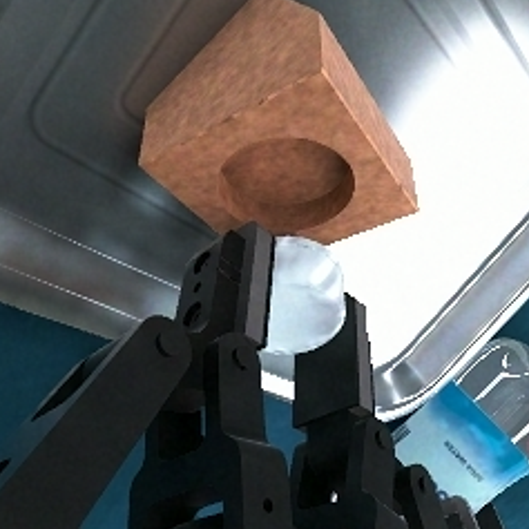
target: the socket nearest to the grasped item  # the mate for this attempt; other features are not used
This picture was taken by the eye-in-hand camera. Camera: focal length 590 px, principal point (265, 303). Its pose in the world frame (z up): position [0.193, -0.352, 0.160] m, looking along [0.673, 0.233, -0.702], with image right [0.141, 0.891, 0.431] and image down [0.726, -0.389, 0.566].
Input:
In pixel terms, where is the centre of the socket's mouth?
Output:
(285, 188)

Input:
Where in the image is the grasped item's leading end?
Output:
(286, 277)

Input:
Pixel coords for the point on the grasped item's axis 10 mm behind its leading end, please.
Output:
(287, 303)

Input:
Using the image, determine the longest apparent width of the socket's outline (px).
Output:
139

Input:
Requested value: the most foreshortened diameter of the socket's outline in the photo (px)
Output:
94

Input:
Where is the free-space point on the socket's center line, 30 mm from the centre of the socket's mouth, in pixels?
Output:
(286, 284)

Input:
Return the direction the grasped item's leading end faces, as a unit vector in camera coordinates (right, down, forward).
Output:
[0.00, -0.75, 0.66]

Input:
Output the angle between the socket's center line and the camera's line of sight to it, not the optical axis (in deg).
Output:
48.1

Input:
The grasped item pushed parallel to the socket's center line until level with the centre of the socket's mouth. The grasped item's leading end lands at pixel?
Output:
(285, 238)

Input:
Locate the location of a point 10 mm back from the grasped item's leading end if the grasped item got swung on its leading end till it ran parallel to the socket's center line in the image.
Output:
(286, 307)

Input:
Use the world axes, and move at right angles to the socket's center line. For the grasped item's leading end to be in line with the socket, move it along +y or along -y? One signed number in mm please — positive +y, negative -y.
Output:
-1

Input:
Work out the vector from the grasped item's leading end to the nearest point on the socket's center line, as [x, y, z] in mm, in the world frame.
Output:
[-20.5, -0.7, 6.4]

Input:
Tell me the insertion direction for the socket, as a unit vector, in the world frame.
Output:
[-0.28, 0.46, -0.84]

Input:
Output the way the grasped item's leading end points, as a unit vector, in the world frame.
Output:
[-0.10, 0.45, -0.89]

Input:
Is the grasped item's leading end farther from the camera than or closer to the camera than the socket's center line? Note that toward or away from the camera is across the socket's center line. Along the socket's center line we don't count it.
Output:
Farther

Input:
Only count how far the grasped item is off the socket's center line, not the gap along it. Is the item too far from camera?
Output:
Yes

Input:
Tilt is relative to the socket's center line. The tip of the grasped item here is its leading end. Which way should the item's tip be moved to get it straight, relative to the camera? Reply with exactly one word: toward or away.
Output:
toward

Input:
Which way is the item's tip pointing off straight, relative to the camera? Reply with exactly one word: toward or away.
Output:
away

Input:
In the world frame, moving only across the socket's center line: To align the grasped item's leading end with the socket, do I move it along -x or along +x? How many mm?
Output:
20 mm -x

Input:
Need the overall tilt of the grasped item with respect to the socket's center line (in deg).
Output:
10.4
